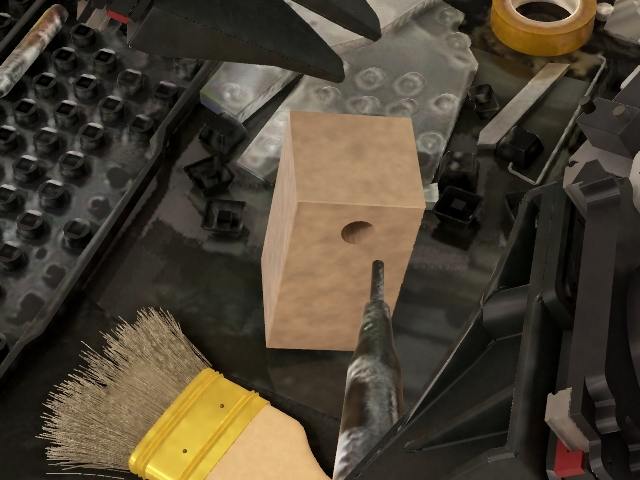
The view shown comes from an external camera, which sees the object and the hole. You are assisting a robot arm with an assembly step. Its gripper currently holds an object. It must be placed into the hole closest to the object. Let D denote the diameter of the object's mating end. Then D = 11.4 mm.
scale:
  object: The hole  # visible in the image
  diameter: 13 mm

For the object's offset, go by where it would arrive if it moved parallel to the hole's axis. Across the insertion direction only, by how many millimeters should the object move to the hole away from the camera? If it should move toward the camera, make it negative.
-1.9 mm
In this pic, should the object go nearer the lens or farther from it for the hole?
Nearer
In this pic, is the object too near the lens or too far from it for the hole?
Too far
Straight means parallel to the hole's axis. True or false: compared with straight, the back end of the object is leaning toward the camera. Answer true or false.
true
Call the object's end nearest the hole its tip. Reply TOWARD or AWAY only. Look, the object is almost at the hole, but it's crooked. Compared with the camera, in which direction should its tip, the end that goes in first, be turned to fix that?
TOWARD
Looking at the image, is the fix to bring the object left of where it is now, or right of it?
The fix is to bring it left.
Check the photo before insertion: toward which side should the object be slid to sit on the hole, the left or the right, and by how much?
The left, 5.6 mm
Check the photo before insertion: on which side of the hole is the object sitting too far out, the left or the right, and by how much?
The right, 5.6 mm
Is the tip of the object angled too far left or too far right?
Too far right
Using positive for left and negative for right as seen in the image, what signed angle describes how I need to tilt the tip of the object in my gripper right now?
6°
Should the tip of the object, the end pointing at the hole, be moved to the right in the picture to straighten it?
No
